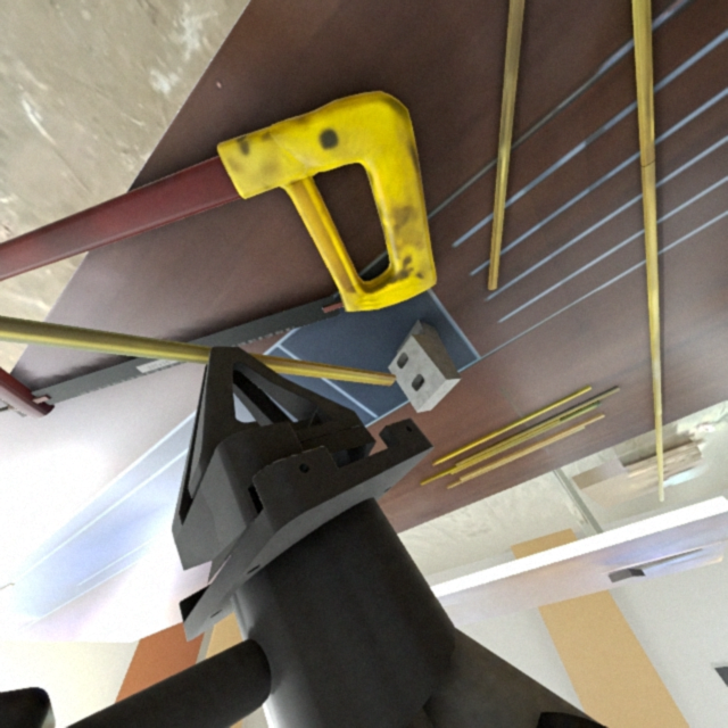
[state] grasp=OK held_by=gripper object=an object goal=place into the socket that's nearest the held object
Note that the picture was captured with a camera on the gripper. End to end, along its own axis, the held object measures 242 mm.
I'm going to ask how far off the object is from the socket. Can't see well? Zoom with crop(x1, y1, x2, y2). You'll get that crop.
crop(350, 320, 470, 440)
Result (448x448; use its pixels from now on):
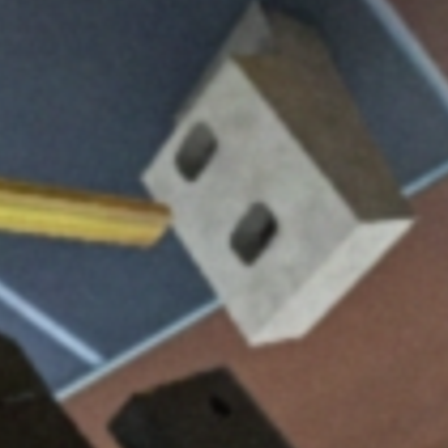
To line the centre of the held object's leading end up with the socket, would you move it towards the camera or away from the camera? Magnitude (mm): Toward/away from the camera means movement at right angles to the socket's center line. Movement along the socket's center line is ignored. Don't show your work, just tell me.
3 mm away
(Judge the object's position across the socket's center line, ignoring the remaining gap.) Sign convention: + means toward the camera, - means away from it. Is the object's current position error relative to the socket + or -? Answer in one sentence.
The error is +.
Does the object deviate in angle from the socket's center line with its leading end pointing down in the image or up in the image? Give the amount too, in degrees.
9° down
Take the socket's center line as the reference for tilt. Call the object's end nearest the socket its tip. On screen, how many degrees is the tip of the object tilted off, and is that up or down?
9°, down
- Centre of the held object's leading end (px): (157, 225)
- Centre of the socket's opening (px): (253, 233)
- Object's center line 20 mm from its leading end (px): (84, 215)
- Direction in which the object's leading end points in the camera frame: [0.79, 0.13, 0.61]
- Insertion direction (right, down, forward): [0.79, -0.02, 0.61]
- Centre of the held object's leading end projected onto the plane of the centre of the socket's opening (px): (262, 217)
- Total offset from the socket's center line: 5 mm
